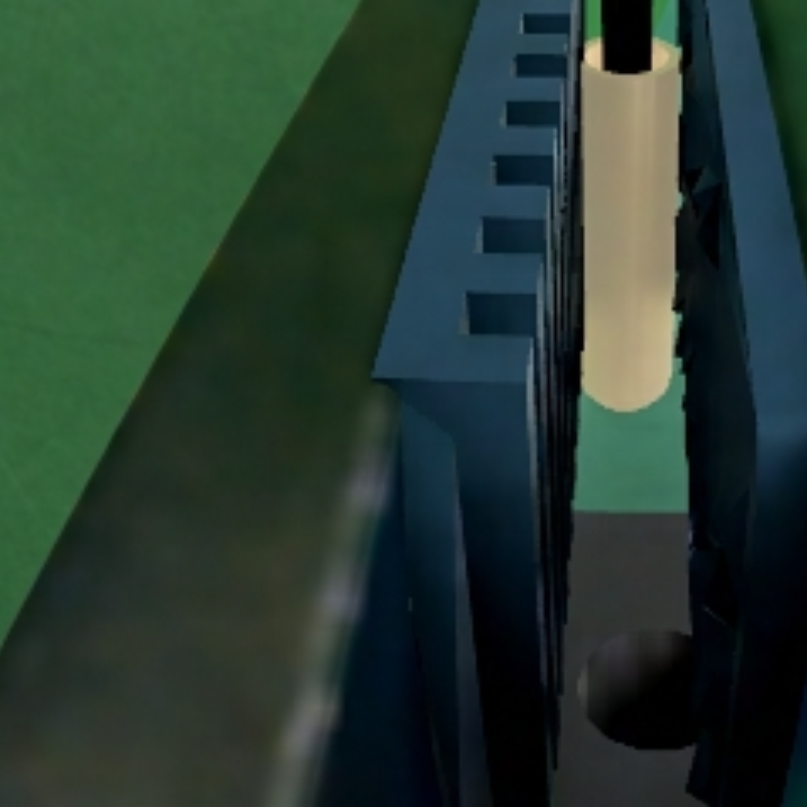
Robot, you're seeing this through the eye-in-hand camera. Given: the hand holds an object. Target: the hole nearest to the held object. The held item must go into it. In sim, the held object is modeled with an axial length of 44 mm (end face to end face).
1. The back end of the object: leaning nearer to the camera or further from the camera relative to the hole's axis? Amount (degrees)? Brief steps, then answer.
Leading end at (625, 392)
20 mm back along its center line: (626, 105)
If it were straight, that would be at (629, 104)
The difference has a component of 1.2 px nearer to the camera
At about 8.01 px/mm, that's 1.2 / 8.01 = 0.1 mm
Its back end leans asin(0.1 / 20) = 0° that way
Answer: 0°
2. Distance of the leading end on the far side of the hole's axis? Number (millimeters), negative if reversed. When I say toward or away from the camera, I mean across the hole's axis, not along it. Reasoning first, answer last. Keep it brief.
Leading end at (625, 392), hole at (657, 687)
Gap along the axis ≈ 25.8 mm
Pushed straight in, it lands at (620, 655)
Its miss has a component of 31.5 px further from the camera
Scale that way ≈ 10.18 px/mm
Offset = 31.5 / 10.18 = 3.1 mm
Answer: 3.1
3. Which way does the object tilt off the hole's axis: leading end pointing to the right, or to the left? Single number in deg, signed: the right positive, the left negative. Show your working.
Leading end at (625, 392)
20 mm back along its center line: (626, 105)
If it were straight, that would be at (629, 104)
The difference has a component of 2.7 px to the left
At about 18.32 px/mm, that's 2.7 / 18.32 = 0.1 mm
Its back end leans asin(0.1 / 20) = 0° that way
Answer: 0
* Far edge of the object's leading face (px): (626, 364)
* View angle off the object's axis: 51°
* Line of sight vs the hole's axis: 38°
